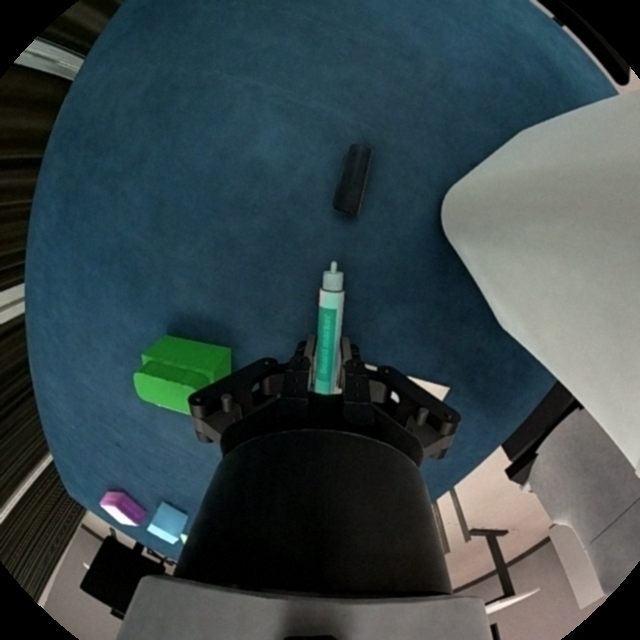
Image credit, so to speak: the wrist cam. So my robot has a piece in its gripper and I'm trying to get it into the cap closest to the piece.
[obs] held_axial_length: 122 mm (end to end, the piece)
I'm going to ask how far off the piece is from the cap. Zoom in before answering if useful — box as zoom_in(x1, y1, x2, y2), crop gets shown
zoom_in(270, 180, 440, 350)
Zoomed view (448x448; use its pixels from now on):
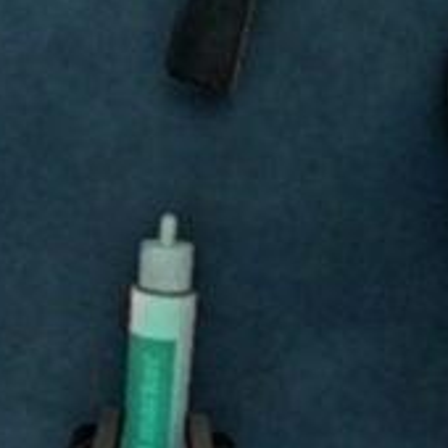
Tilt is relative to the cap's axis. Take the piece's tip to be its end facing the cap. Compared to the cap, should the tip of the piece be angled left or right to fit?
Right.
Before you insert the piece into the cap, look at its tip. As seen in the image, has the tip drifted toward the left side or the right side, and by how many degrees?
The left side, 9.7 degrees
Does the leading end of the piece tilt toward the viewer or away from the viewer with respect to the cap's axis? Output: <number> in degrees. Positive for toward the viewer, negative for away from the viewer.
-1.5
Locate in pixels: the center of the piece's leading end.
(169, 214)
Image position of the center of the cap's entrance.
(199, 83)
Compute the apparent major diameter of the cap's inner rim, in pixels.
59
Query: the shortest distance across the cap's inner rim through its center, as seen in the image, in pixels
2
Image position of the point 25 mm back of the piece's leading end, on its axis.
(162, 312)
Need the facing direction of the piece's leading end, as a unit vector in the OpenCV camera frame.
[0.05, -0.94, -0.33]
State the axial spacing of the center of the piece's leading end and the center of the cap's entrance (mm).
33.1
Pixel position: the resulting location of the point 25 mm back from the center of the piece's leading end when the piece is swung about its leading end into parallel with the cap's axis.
(146, 308)
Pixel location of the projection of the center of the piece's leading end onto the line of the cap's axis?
(167, 214)
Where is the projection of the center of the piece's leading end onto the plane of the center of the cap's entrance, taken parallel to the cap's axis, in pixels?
(200, 84)
